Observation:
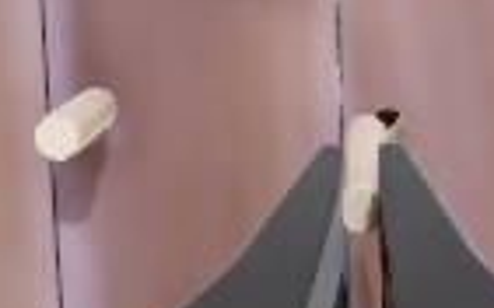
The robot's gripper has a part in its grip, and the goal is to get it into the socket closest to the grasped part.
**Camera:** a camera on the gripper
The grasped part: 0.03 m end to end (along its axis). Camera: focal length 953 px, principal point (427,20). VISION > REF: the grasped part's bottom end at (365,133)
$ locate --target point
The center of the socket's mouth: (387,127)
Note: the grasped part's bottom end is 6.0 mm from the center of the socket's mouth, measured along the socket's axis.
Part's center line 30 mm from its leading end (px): (361,209)
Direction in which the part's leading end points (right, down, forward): [-0.05, -0.16, 0.99]
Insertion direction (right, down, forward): [-0.11, -0.09, 0.99]
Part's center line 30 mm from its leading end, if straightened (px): (377,191)
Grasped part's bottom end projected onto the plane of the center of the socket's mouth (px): (363,124)
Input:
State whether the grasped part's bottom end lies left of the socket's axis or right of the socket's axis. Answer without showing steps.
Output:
Left
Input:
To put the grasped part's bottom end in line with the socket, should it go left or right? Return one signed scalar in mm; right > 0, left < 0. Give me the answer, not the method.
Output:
3
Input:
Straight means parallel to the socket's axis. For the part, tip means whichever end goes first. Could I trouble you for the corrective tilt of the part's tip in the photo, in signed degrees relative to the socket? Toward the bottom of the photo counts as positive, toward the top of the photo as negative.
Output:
+4°
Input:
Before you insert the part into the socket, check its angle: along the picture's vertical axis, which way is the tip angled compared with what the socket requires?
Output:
Up
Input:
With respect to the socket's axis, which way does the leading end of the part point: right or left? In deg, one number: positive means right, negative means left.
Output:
3
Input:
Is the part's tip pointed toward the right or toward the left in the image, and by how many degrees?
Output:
Toward the right, 3°
